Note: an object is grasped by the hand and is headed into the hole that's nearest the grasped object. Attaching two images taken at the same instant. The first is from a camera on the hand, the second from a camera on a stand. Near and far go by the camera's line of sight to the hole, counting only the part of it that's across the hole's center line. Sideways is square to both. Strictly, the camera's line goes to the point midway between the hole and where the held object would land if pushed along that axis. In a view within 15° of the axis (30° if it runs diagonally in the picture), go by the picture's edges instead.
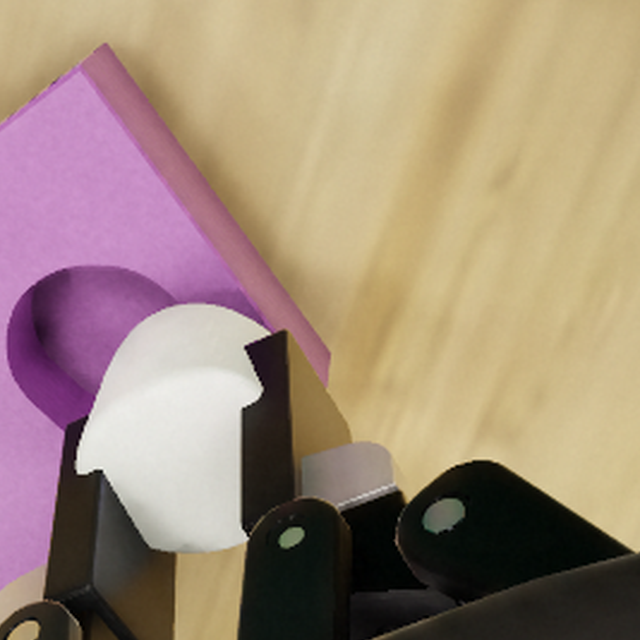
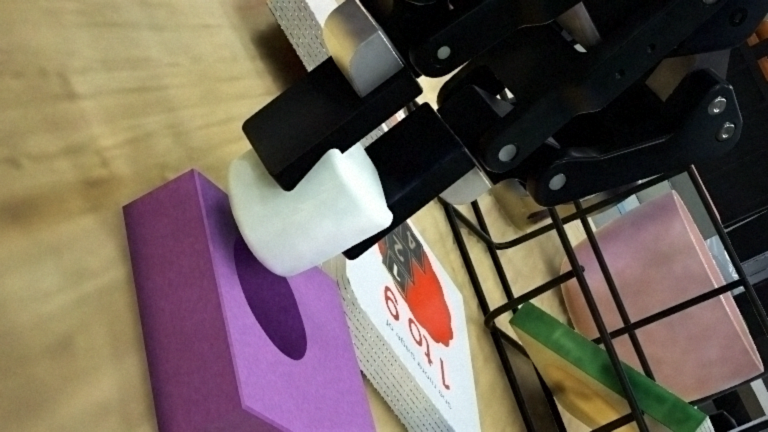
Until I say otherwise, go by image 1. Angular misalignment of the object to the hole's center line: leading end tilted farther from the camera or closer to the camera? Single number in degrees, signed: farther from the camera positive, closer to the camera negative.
-1
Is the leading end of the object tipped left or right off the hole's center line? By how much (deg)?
0°
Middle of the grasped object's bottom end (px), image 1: (212, 383)
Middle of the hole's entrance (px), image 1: (107, 355)
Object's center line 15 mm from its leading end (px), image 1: (198, 424)
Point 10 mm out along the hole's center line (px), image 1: (94, 379)
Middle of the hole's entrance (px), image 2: (270, 296)
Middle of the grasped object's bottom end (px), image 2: (253, 223)
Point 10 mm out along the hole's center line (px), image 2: (306, 278)
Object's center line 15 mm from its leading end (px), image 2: (309, 194)
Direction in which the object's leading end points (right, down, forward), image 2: [-0.87, 0.44, 0.24]
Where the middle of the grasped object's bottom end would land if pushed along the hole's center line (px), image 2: (231, 234)
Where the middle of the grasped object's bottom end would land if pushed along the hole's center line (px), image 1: (216, 368)
